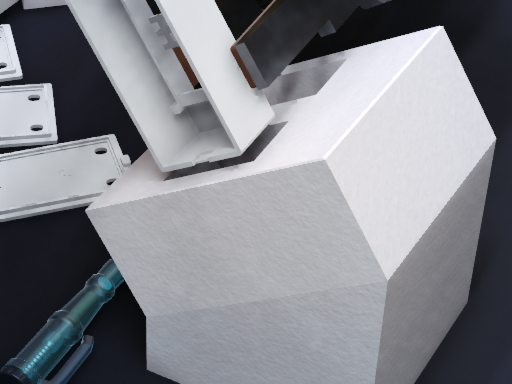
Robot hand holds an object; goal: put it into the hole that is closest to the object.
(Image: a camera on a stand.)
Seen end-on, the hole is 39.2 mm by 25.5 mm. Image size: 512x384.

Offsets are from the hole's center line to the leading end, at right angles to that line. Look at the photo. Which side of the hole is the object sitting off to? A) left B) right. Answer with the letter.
A
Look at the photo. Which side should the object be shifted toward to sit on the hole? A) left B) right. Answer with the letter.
B
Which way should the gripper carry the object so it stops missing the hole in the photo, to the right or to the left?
It should carry it to the right.
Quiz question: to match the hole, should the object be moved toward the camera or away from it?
Away from it
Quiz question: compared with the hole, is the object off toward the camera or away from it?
Toward it
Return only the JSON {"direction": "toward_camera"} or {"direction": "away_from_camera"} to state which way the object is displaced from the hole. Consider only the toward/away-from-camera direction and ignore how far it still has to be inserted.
{"direction": "toward_camera"}
